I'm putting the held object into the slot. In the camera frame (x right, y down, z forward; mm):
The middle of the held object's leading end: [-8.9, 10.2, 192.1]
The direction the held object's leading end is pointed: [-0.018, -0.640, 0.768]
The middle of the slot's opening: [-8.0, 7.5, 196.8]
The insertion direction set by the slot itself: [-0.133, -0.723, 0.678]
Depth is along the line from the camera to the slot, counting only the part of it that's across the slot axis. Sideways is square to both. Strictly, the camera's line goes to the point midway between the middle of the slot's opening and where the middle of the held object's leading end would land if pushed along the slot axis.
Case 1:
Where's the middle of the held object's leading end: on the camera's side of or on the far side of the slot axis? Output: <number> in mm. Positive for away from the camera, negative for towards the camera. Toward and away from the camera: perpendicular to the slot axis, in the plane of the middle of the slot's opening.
-2
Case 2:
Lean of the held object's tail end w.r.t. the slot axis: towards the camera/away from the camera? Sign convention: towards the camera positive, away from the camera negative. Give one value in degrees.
7.4
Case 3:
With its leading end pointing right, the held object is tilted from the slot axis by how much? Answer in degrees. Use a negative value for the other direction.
6.1
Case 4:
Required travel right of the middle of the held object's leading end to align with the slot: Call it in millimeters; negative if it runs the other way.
1
